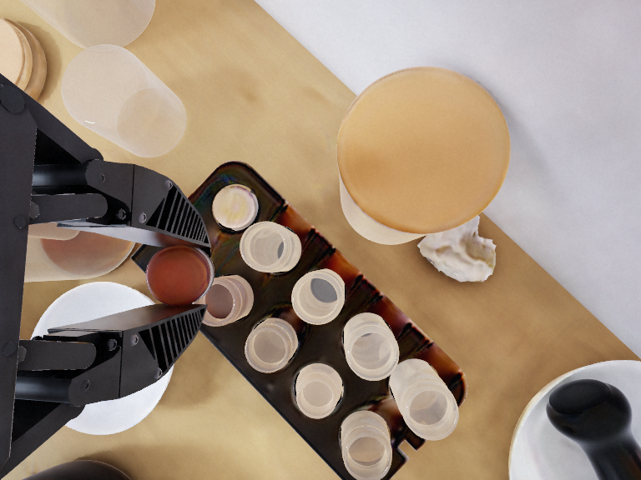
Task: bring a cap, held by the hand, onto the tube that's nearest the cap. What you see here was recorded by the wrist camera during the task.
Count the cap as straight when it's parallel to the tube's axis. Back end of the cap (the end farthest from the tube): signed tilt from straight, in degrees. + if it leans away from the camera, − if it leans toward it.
-15°

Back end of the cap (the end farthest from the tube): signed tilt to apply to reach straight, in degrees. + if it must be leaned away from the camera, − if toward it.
15°

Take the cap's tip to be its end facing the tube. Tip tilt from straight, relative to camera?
15° away from the camera.

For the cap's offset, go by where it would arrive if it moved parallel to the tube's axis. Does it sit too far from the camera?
Yes.

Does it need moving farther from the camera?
No.

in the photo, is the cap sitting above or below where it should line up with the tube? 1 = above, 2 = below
1
